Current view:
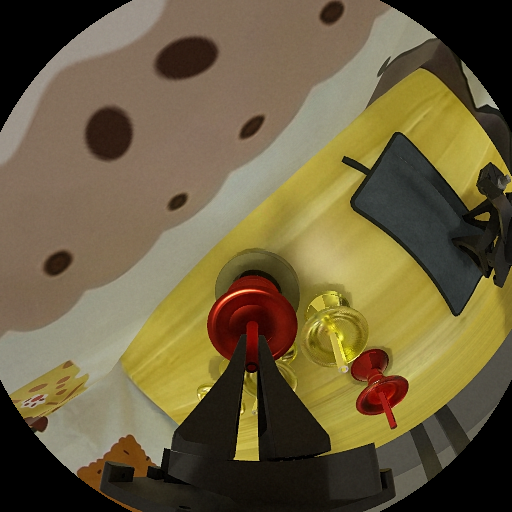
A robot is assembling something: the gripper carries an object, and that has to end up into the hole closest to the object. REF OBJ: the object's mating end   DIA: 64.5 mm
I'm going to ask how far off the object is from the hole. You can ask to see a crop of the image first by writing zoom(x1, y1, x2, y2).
zoom(130, 220, 320, 410)
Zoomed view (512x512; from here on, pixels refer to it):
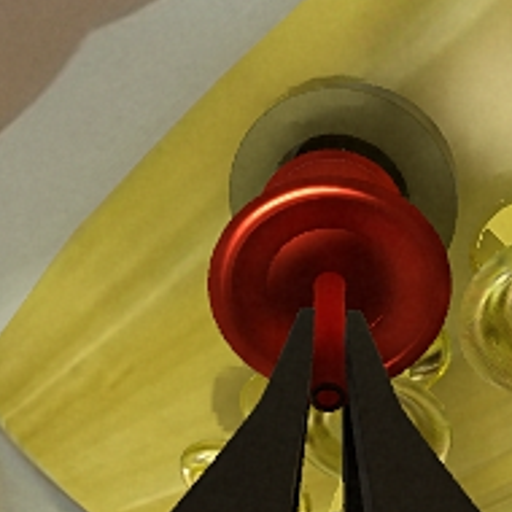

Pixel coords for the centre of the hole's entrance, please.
[337, 206]

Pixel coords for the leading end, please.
[330, 222]

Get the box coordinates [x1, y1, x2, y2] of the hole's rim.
[268, 133, 410, 273]

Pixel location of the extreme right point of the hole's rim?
[410, 210]

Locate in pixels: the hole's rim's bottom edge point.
[337, 273]

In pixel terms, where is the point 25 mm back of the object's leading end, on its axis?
[330, 241]

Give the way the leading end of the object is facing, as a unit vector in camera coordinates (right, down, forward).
[-0.01, -0.06, 1.00]

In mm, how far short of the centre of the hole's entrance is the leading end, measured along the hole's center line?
Unclear at this size: probably 1 to 26 mm. A closer look would help.

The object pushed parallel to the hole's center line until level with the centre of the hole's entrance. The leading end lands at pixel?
[337, 213]

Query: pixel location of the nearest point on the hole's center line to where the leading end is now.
[330, 214]

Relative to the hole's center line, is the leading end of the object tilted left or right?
Left

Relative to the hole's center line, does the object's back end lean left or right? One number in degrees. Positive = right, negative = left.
14

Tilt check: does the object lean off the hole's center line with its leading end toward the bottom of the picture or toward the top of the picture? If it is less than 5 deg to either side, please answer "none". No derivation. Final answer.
none

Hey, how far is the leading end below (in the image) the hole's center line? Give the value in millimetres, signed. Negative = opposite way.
3.6
